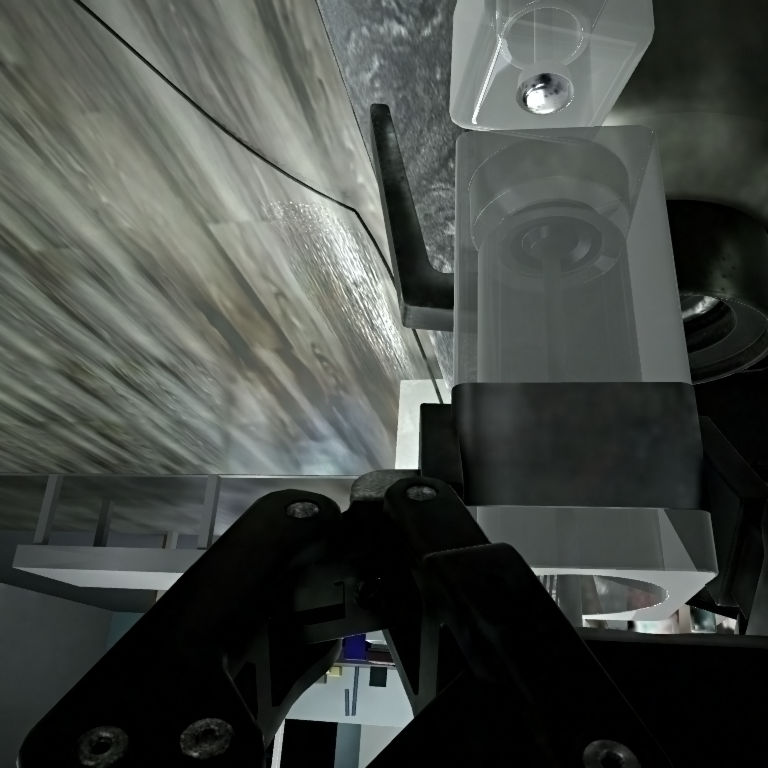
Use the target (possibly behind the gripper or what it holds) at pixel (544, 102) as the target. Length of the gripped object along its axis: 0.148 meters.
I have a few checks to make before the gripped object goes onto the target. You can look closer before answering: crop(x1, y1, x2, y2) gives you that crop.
crop(358, 0, 768, 410)
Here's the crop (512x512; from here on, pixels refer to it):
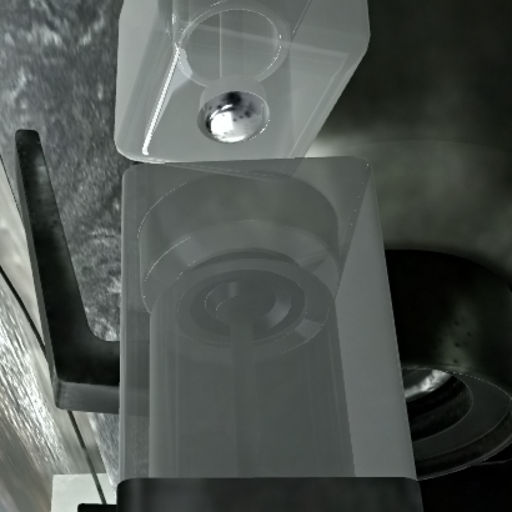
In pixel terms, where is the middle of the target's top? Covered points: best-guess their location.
(233, 128)
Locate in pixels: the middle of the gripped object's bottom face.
(236, 240)
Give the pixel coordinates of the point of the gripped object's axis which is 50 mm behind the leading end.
(248, 449)
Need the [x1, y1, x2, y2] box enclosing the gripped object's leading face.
[121, 152, 375, 310]
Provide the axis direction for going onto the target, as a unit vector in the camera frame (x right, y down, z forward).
[0.07, -0.92, 0.39]
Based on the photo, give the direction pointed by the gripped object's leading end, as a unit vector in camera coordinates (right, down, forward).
[0.05, -0.89, 0.45]
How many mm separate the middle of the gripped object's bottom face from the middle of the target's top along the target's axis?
34.2 mm
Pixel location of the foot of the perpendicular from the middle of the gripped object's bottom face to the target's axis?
(235, 253)
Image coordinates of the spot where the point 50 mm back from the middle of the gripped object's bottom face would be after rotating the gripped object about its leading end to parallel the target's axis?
(240, 457)
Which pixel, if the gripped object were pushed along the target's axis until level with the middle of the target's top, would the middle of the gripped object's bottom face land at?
(234, 114)
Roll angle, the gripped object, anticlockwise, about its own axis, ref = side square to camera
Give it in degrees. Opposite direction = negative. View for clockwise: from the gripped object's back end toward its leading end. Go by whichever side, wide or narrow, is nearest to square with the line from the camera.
-6.7
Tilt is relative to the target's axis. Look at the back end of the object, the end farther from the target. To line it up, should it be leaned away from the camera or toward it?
Away
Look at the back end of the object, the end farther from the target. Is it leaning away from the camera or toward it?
Toward it
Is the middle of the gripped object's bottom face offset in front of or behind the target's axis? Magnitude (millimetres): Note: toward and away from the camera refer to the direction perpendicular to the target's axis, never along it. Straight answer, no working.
in front, 4.4 mm
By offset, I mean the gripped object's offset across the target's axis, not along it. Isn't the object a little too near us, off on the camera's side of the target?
Yes
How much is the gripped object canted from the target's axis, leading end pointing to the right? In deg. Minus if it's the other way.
-1.7
